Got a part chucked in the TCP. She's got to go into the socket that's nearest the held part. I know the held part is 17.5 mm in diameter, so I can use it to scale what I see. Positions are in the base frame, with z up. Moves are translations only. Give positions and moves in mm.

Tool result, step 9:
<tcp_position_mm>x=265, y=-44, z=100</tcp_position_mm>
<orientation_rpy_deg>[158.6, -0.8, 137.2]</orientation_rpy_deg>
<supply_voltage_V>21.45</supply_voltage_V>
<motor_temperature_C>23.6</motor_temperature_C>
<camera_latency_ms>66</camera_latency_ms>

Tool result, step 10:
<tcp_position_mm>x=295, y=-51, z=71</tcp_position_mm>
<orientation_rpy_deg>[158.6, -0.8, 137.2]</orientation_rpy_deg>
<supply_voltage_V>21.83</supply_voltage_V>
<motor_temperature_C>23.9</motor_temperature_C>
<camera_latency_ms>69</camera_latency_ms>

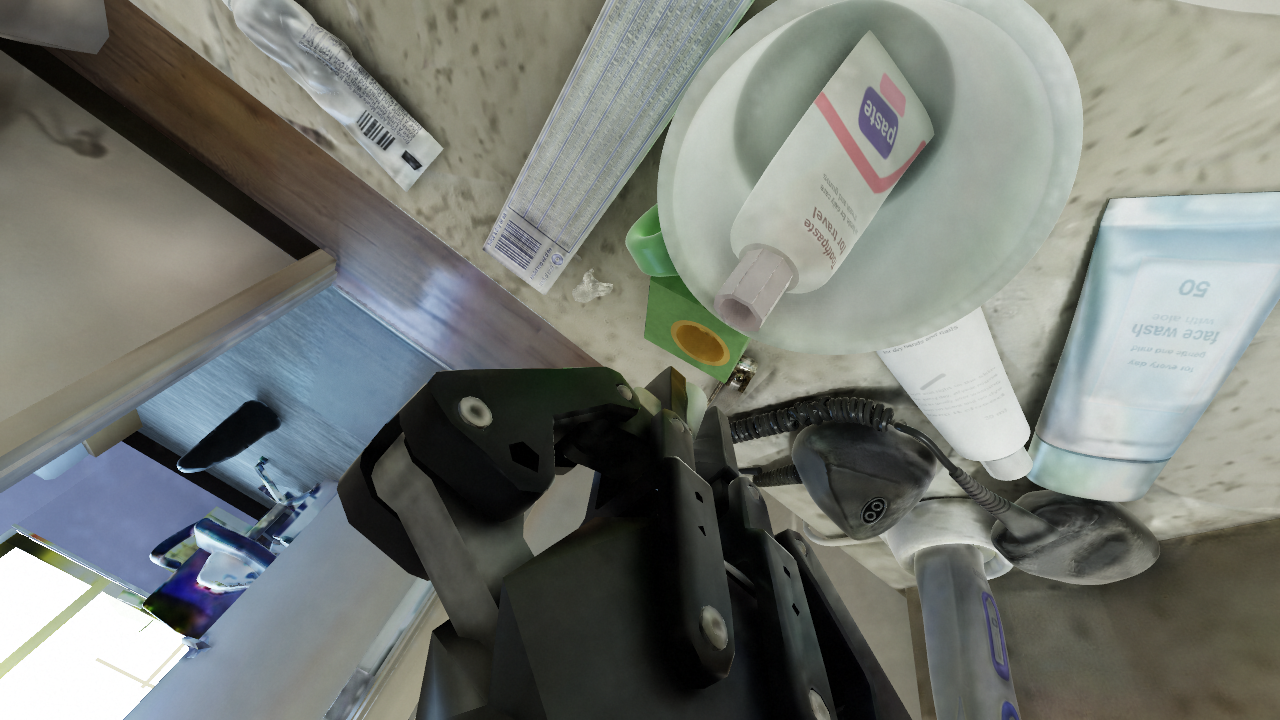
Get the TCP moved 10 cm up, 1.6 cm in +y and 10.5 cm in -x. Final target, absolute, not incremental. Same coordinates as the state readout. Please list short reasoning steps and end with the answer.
Now at x=295, y=-51, z=71
Move by x=-105, y=16, z=100
x: 295 - 105 = 190
y: -51 + 16 = -35
z: 71 + 100 = 171
Answer: x=190, y=-35, z=171

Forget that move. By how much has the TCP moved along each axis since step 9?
x=30, y=-7, z=-29

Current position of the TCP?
x=295, y=-51, z=71
